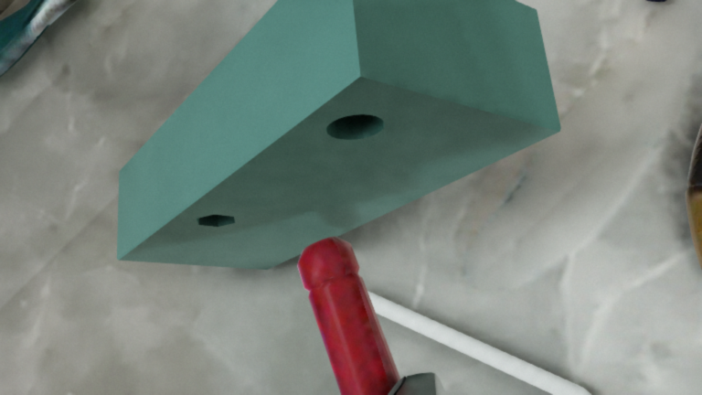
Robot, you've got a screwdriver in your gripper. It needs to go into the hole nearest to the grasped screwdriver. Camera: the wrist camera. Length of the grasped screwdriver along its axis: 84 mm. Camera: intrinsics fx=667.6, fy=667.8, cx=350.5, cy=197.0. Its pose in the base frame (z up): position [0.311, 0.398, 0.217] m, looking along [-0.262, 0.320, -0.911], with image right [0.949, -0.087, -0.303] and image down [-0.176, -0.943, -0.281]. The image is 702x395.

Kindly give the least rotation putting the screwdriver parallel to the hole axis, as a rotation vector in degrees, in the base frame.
[-7, 0, -14]
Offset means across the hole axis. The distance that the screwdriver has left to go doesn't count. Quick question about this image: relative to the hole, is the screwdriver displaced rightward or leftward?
It's displaced leftward.
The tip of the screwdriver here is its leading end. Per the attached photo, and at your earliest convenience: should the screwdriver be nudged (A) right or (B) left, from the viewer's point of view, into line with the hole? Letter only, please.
A
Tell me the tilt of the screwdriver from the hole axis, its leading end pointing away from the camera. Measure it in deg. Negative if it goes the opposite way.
-3
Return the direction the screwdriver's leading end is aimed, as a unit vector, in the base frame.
[-0.24, 0.96, 0.13]
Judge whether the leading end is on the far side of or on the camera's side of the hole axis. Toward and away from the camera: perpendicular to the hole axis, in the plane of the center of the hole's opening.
camera's side
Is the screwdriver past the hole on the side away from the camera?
No
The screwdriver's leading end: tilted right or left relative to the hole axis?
left
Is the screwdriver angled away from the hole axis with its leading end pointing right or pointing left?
left
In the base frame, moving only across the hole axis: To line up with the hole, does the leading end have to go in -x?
no
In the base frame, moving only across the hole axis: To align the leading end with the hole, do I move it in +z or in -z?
-z
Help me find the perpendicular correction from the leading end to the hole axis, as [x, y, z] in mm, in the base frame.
[3.9, 0.0, -11.2]
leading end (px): (319, 241)
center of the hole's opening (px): (355, 127)
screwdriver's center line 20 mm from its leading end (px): (369, 379)
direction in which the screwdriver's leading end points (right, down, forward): [-0.34, -0.90, 0.26]
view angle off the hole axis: 65°
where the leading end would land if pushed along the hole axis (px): (309, 105)
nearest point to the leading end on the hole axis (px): (367, 253)
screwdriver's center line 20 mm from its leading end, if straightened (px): (330, 388)
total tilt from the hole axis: 15°
